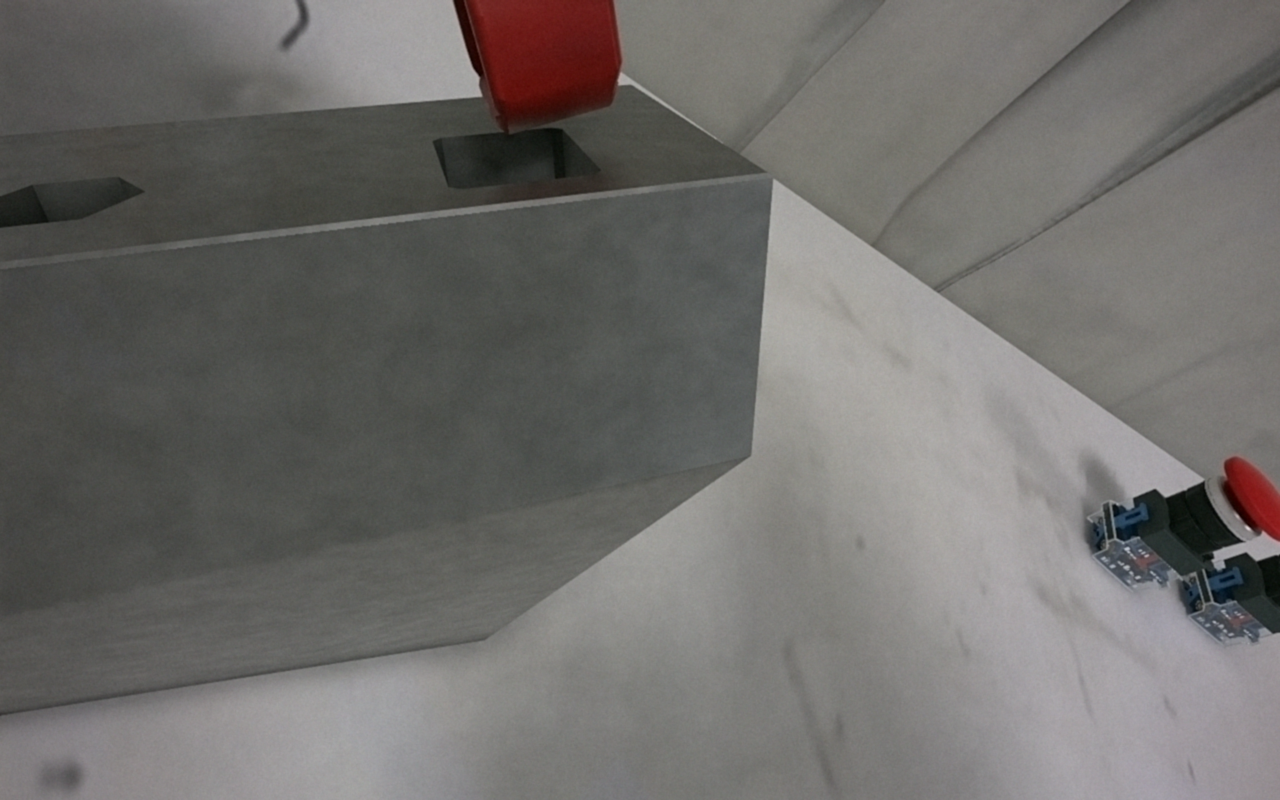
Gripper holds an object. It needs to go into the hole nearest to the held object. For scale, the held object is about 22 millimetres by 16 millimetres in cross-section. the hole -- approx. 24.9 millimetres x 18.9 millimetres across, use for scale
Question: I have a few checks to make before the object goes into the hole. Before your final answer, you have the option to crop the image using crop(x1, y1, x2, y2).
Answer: crop(410, 0, 800, 390)
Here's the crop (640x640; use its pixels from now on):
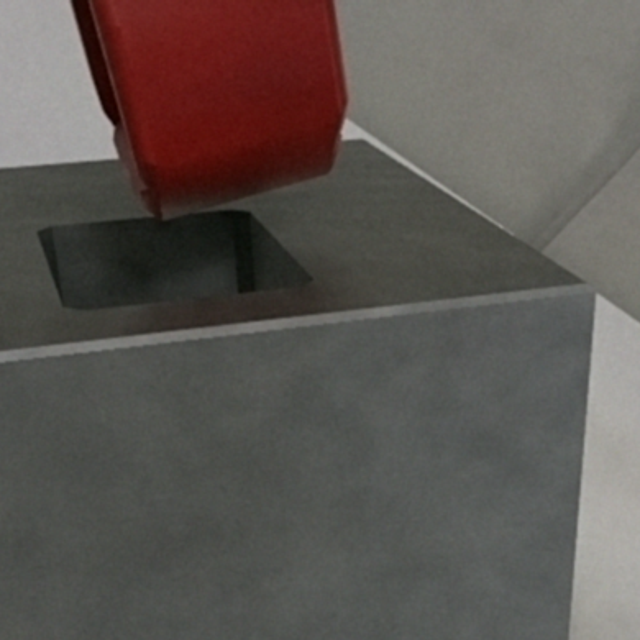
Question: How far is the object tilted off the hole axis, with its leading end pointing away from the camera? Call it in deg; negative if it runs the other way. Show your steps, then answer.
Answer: If it were straight, the object would be seen about 78° from end-on
It's seen about 69° from end-on
Its back end leans 78 - 69 = 9° toward the camera, so its leading end points away from the camera
So: 9
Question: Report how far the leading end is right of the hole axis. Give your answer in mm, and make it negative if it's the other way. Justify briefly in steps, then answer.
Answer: Leading end at [232, 177], hole at [166, 254]
Gap along the axis ≈ 5.4 mm
Pushed straight in, it lands at [237, 246]
Its miss has a component of 71.9 px right
Scale that way ≈ 12.25 px/mm
Offset = 71.9 / 12.25 = 5.9 mm
So: 5.9
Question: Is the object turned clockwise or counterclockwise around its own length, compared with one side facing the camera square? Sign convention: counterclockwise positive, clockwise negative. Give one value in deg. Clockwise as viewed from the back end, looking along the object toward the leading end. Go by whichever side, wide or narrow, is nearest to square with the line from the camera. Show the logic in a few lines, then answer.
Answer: Across its leading end, its midline runs from [136, 204] to [326, 151]
Square to the camera, that would run from [135, 198] to [329, 156]
So it's rolled about 9° counterclockwise
So: 9
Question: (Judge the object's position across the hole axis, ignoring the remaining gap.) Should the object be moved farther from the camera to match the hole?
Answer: No
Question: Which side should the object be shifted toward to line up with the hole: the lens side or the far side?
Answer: the lens side
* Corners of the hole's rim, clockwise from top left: [35, 227], [246, 207], [319, 284], [64, 312]
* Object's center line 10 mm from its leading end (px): [203, 46]
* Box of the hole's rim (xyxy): [35, 207, 319, 312]
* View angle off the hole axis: 75°
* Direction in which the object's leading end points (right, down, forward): [0.14, 0.72, 0.67]
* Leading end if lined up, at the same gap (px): [159, 184]
